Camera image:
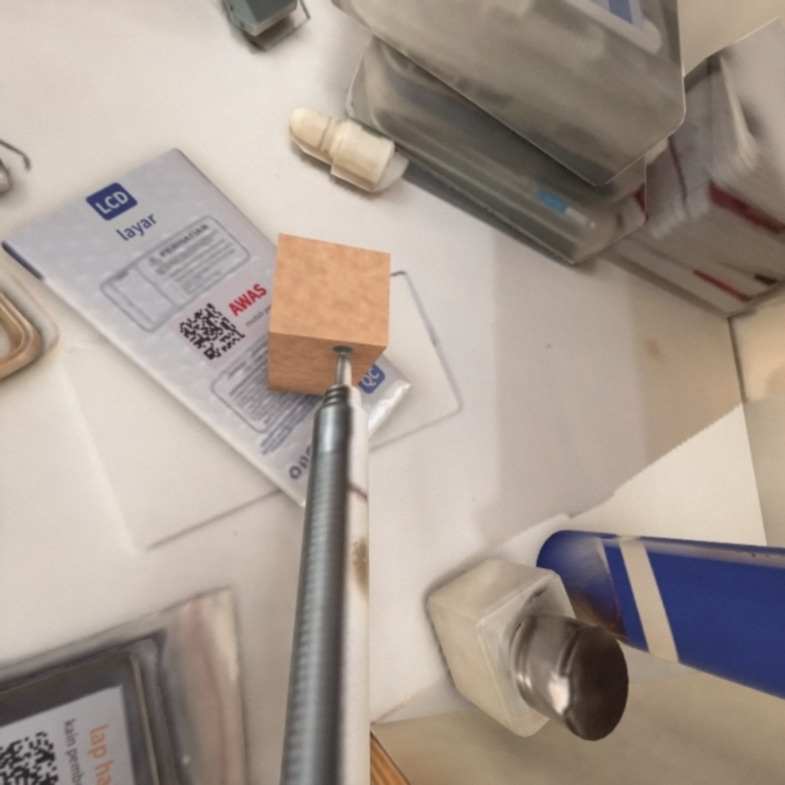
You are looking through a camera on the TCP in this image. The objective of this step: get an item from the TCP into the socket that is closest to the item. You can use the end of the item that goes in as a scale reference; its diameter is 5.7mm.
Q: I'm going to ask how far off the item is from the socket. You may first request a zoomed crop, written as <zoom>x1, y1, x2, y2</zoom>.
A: <zoom>290, 310, 400, 420</zoom>
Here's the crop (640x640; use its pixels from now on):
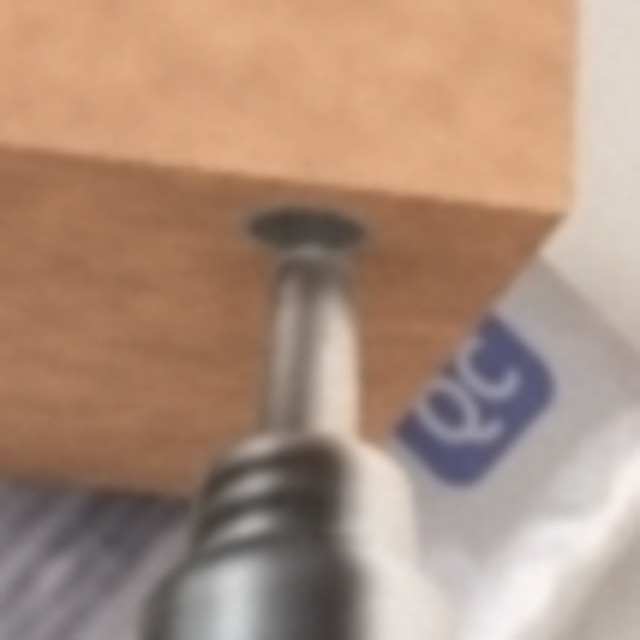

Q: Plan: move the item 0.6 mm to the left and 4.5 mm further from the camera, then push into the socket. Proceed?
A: No. That move goes the wrong way. Tilt the item's back end 24° further from the camera, pivoting on its leading end. Shift the item 0.6 mm to the left and 4.5 mm nearer to the camera. Then push it straight in.
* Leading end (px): (314,274)
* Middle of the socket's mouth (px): (306,230)
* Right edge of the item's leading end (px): (357,277)
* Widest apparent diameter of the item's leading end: 86 px
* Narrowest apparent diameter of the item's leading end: 58 px
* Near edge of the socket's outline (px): (307,210)
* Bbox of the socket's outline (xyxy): [247, 209, 365, 250]
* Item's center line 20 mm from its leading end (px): (302,540)
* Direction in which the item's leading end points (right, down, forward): [-0.04, -0.79, 0.62]
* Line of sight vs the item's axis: 47°
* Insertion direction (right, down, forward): [0.02, -0.97, 0.25]
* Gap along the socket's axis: 1.1 mm
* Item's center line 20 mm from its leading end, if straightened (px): (297,599)
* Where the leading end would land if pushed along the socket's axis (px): (315,257)
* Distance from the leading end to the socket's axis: 4.6 mm
